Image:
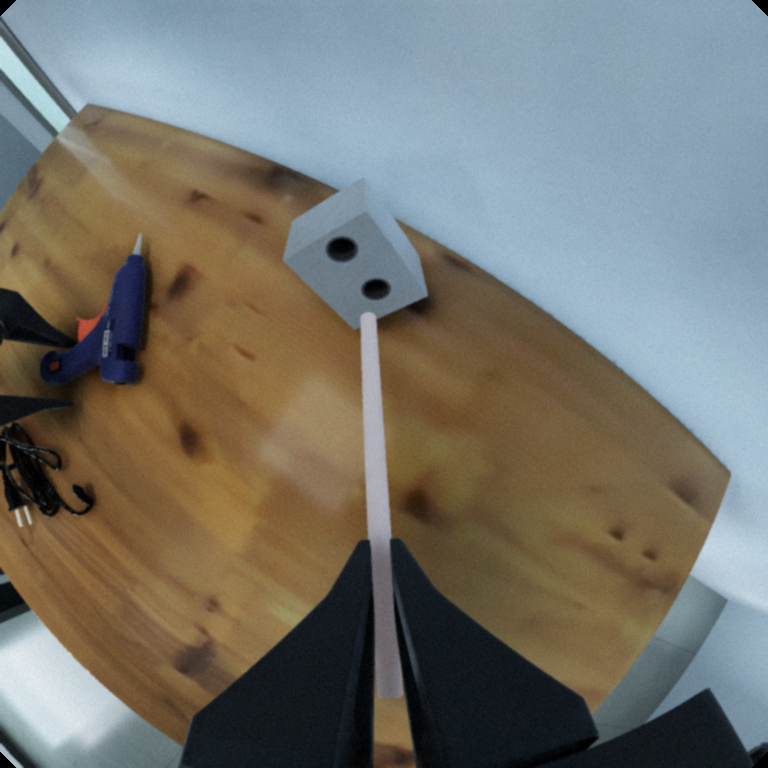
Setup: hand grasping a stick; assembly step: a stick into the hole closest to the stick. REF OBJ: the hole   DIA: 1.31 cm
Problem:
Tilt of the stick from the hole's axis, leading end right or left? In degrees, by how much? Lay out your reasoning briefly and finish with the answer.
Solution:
Leading end at (368, 317)
50 mm back along its center line: (372, 406)
If it were straight, that would be at (373, 411)
The difference has a component of 0.4 px left
At about 2.64 px/mm, that's 0.4 / 2.64 = 0.2 mm
Its back end leans asin(0.2 / 50) = 0° that way
Final answer: 0°
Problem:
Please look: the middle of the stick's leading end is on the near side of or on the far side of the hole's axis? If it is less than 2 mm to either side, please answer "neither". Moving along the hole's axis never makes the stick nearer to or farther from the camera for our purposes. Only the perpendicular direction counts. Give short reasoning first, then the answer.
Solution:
Leading end at (368, 317), hole at (376, 289)
Gap along the axis ≈ 27.6 mm
Pushed straight in, it lands at (366, 279)
Its miss has a component of 10.7 px to the near side
Scale that way ≈ 1.44 px/mm
Offset = 10.7 / 1.44 = 7.4 mm
Final answer: Near side
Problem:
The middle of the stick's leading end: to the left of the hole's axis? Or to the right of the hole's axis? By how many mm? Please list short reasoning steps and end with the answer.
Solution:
Leading end at (368, 317), hole at (376, 289)
Gap along the axis ≈ 27.6 mm
Pushed straight in, it lands at (366, 279)
Its miss has a component of 9.1 px left
Scale that way ≈ 1.92 px/mm
Offset = 9.1 / 1.92 = 4.7 mm
Final answer: 4.7 mm left
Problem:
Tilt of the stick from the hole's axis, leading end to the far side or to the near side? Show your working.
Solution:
Leading end at (368, 317)
50 mm back along its center line: (372, 406)
If it were straight, that would be at (373, 411)
The difference has a component of 4.4 px to the near side
At about 1.32 px/mm, that's 4.4 / 1.32 = 3.3 mm
Its back end leans asin(3.3 / 50) = 4° that way, so its leading end points to the far side
Final answer: Far side
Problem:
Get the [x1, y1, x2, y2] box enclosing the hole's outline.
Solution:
[363, 280, 388, 298]
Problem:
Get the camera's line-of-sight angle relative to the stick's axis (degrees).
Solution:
42
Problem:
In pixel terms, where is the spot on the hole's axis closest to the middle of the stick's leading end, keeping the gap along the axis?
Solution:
(379, 327)
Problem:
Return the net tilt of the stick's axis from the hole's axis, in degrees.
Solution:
4
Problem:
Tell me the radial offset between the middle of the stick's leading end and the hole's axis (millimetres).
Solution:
8.8
